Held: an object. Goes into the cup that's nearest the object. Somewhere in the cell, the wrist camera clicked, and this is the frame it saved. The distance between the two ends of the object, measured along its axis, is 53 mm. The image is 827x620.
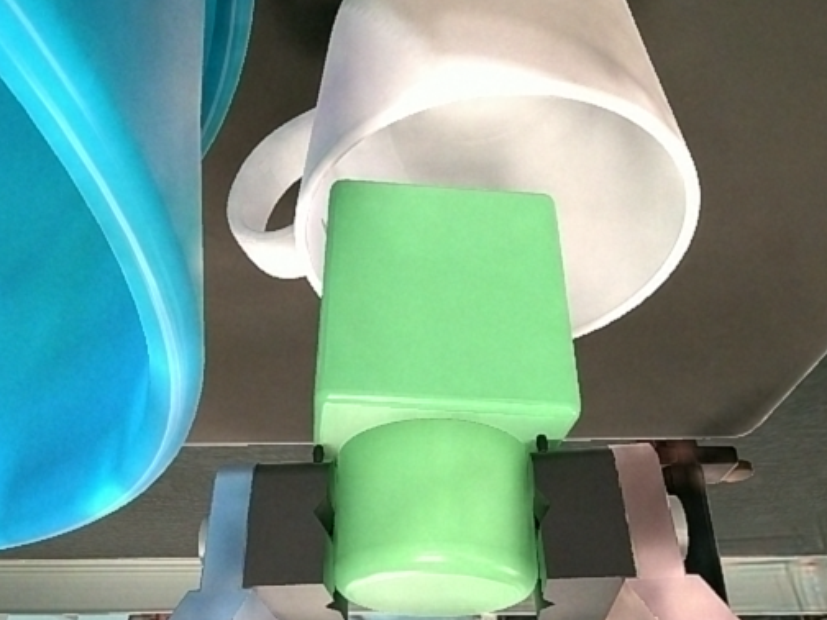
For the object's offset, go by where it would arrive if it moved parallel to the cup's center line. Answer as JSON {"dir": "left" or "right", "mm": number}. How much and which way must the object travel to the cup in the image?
{"dir": "right", "mm": 9.2}
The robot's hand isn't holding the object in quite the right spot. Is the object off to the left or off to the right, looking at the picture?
It's off to the left.
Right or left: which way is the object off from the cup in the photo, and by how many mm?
Left, 9.2 mm
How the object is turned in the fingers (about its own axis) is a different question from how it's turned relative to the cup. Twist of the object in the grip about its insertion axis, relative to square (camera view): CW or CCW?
CW
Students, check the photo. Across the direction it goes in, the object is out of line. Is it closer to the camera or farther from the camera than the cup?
Closer
